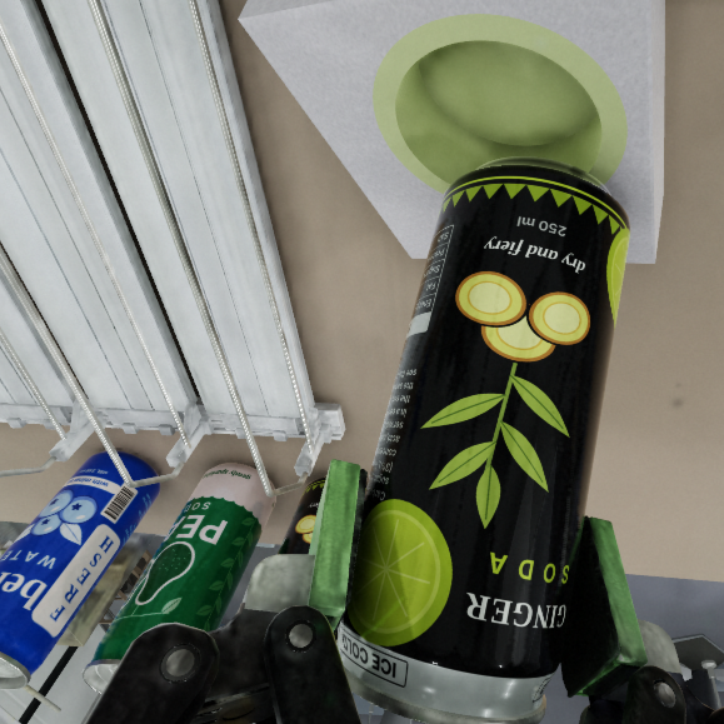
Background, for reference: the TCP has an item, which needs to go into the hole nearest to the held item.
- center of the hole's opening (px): (496, 134)
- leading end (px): (538, 202)
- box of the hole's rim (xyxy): [395, 40, 601, 201]
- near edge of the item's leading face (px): (553, 156)
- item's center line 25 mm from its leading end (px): (522, 275)
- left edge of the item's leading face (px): (464, 185)
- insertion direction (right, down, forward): [0.22, -0.91, 0.34]
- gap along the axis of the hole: 7 mm
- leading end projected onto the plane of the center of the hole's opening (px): (542, 185)
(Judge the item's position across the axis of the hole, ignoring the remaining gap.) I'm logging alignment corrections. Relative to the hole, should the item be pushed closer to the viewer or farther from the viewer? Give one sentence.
It should be pushed closer to the viewer.
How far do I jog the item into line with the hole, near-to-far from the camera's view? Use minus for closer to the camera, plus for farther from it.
-17 mm
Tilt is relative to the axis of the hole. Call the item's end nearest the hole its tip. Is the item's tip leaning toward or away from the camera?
It's leaning toward the camera.
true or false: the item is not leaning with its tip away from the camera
true
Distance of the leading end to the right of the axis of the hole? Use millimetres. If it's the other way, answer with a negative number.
17
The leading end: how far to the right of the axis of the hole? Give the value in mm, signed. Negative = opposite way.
17
